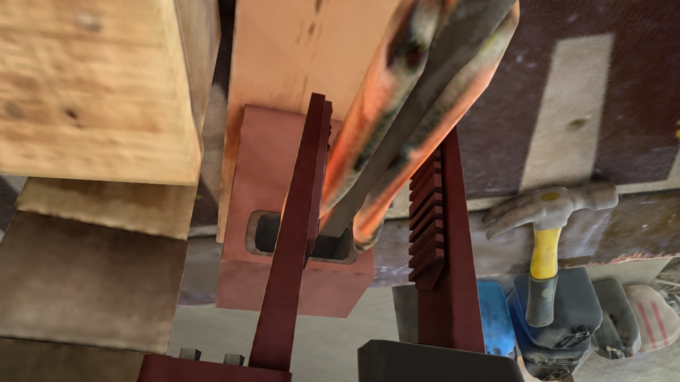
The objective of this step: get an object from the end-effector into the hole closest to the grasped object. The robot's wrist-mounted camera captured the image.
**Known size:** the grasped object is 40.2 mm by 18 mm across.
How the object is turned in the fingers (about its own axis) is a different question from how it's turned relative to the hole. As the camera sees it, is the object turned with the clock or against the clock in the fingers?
against

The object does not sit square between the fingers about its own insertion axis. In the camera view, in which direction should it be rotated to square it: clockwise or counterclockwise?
Clockwise

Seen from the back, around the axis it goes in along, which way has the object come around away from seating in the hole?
Clockwise

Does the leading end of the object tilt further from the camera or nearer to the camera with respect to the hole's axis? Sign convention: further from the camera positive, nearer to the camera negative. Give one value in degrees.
14

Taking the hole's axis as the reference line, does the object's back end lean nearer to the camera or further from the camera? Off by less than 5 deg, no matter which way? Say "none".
Nearer

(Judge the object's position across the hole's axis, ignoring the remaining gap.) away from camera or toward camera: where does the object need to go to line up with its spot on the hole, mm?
toward camera, 4.2 mm

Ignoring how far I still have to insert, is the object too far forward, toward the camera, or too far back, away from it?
It's too far back.
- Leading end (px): (325, 227)
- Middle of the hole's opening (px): (303, 236)
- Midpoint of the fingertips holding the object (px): (375, 133)
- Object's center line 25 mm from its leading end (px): (338, 207)
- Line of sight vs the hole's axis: 33 deg
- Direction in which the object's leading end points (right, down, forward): [-0.22, 0.38, 0.90]
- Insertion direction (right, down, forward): [-0.25, 0.60, 0.76]
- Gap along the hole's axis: 6.3 mm
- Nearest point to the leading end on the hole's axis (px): (306, 229)
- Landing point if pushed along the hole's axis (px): (322, 235)
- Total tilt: 15 deg
